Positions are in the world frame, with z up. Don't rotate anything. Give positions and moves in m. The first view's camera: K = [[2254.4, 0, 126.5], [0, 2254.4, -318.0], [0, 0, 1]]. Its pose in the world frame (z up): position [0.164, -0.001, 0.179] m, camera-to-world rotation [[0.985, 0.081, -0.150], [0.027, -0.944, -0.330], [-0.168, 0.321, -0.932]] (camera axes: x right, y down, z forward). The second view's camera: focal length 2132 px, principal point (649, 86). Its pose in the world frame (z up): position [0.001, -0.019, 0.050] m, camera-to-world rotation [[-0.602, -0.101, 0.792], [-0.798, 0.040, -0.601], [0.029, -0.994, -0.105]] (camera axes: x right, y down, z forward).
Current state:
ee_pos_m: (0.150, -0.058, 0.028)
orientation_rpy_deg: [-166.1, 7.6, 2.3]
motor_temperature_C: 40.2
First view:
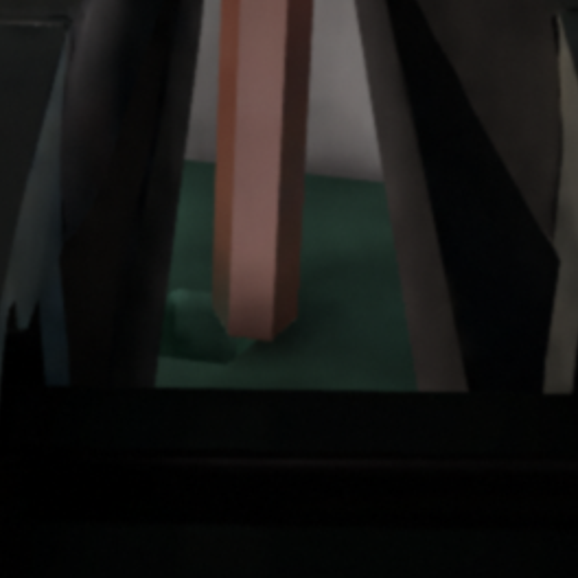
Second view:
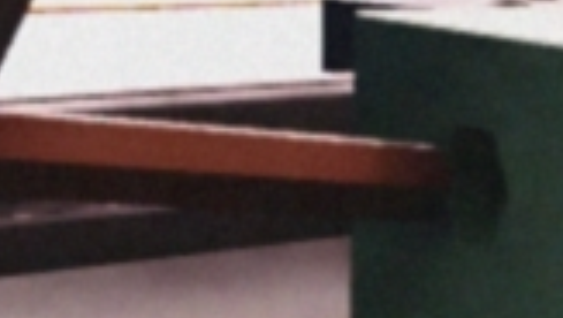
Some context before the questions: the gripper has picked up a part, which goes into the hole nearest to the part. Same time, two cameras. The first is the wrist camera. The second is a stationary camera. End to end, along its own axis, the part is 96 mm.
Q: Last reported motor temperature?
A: 40.2 C
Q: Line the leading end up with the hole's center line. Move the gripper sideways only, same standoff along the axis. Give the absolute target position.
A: (0.146, -0.058, 0.028)
